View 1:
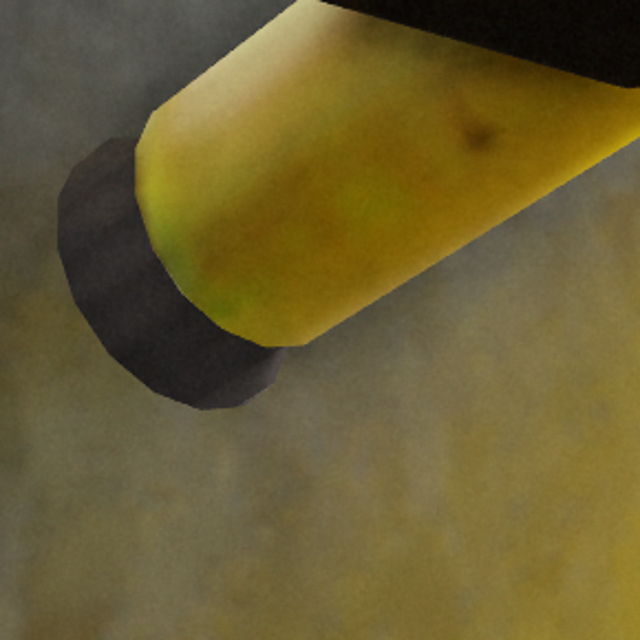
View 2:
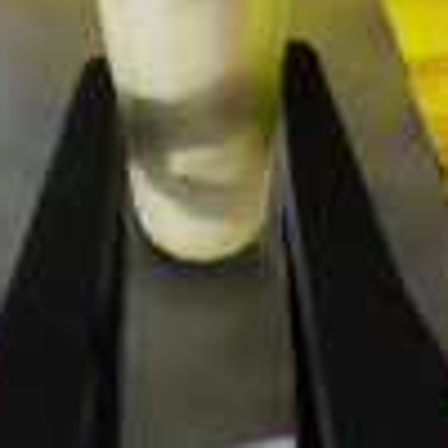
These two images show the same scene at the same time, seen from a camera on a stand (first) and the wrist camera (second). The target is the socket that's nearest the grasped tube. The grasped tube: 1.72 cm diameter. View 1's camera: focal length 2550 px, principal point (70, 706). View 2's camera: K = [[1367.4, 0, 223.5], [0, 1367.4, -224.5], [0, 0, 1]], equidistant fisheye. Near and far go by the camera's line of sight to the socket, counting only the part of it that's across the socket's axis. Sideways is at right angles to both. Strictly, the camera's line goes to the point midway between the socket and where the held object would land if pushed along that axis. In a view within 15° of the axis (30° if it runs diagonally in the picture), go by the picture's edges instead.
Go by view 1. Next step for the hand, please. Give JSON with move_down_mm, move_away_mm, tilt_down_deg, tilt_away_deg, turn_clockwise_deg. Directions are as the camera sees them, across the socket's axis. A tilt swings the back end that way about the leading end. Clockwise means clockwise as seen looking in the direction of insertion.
{"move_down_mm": 0.3, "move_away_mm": -0.1, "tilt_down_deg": 0, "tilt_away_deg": -1, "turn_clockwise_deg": 0}
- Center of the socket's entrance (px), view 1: (177, 272)
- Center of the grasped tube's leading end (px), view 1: (236, 224)
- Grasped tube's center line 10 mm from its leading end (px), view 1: (344, 149)
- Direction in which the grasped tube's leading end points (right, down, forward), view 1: [-0.60, 0.31, 0.74]
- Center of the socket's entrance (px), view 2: (204, 210)
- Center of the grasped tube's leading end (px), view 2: (202, 198)
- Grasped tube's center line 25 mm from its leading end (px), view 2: (200, 131)
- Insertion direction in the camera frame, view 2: [-0.02, 0.57, 0.82]
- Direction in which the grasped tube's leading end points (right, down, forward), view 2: [0.00, 0.58, 0.81]
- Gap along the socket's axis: 6.3 mm
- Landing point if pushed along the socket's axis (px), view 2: (202, 212)
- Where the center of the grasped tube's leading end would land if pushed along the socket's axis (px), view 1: (174, 267)
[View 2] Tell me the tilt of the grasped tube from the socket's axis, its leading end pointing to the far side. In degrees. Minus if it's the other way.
-1
